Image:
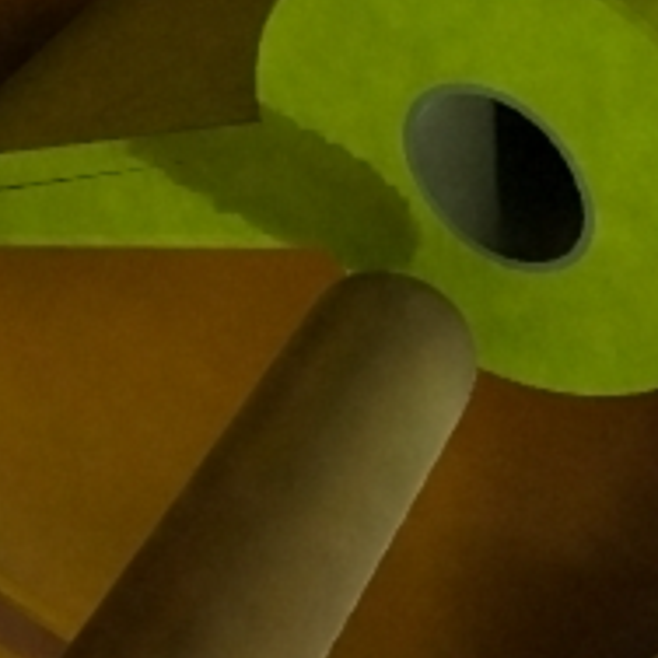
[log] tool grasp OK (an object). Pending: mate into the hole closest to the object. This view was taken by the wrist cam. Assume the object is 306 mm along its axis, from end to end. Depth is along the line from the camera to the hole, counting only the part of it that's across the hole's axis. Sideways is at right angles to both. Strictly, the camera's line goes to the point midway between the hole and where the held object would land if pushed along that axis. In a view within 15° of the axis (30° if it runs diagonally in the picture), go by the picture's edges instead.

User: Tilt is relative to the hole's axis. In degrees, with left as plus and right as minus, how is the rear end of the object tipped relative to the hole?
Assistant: -4°

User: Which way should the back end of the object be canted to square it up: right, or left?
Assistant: It should be canted left.

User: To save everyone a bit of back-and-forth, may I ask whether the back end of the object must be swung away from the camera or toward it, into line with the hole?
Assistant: Away

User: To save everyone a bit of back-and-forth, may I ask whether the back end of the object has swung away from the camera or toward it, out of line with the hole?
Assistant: Toward

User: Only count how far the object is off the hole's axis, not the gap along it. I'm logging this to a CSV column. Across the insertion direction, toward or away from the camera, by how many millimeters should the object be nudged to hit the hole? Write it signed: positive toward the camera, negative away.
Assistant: 9.4

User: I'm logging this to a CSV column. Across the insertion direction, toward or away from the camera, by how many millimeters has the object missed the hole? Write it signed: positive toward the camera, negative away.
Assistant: -9.4
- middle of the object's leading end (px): [407, 327]
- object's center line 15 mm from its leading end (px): [318, 469]
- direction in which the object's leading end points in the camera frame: [0.30, -0.49, 0.82]
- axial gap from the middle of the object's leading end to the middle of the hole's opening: 6.8 mm
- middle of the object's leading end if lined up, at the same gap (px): [447, 243]
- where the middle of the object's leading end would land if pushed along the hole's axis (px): [456, 263]
